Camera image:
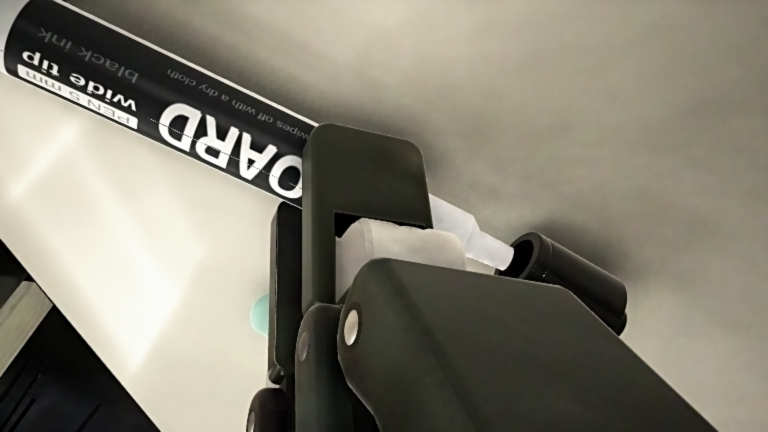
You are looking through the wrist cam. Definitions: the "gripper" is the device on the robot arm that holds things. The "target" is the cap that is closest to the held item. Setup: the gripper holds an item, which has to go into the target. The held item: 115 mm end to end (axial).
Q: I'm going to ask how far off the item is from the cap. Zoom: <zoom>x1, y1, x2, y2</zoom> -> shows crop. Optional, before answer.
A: <zoom>460, 220, 560, 320</zoom>
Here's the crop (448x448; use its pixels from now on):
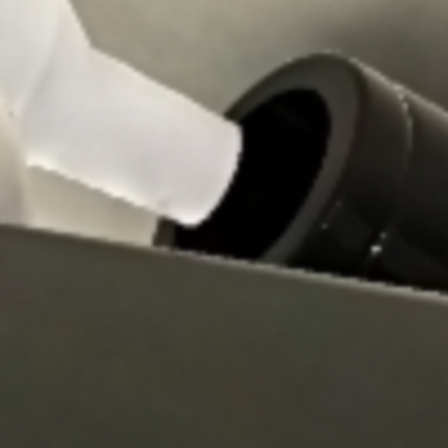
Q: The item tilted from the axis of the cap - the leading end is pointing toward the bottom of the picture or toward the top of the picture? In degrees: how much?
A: Up, 7.8 degrees
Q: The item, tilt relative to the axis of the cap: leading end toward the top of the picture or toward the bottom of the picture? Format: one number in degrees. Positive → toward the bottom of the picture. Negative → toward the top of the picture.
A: -7.8
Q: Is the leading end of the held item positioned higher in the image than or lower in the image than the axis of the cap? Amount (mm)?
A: 0 mm
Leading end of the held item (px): (229, 183)
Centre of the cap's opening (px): (249, 188)
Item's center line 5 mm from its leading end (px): (136, 140)
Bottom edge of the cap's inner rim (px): (184, 285)
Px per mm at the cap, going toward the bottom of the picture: 21.3
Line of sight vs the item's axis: 69.7 degrees
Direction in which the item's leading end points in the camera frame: [0.90, 0.42, 0.15]
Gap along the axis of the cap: 1 mm
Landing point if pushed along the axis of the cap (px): (245, 193)
